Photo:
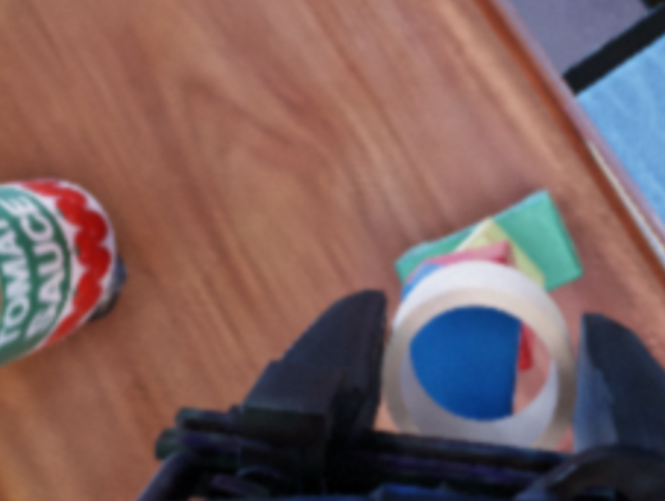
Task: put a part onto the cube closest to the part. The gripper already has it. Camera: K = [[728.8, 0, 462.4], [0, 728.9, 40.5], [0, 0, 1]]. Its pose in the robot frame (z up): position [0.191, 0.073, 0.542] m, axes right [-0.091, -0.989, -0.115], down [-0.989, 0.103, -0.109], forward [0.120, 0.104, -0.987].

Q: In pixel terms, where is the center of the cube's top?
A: (455,360)
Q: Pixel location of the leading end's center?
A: (480,349)
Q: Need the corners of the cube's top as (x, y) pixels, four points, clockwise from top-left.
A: (402,285), (523,301), (510,438), (387,418)
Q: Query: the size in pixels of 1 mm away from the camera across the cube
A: 4.4
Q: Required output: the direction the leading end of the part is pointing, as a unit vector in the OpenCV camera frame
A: [0.05, -0.04, 1.00]
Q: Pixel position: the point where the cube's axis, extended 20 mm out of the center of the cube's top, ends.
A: (443,391)
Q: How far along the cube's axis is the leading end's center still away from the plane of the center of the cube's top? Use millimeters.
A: 6.7 mm
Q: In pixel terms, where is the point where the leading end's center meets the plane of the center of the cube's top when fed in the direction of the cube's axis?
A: (483,341)
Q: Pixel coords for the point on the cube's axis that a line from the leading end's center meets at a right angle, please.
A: (451,369)
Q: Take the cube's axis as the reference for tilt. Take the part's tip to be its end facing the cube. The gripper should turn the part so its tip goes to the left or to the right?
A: So the tip goes to the right.
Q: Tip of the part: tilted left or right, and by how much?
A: Left by 6°
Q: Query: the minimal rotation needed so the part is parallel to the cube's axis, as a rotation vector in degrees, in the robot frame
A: [-3, 9, 0]
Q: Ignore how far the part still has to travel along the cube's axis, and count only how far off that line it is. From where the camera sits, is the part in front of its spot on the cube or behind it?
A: in front
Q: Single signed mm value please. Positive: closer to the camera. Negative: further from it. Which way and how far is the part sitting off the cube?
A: 6.5
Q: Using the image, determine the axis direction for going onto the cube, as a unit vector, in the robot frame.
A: [0.00, 0.00, -1.00]
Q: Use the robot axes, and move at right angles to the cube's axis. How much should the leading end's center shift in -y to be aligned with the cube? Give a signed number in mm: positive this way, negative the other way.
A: -7.0
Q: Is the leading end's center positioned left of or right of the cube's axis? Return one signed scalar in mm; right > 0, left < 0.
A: 4.7
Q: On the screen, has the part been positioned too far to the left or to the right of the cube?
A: It has been positioned too far to the right.
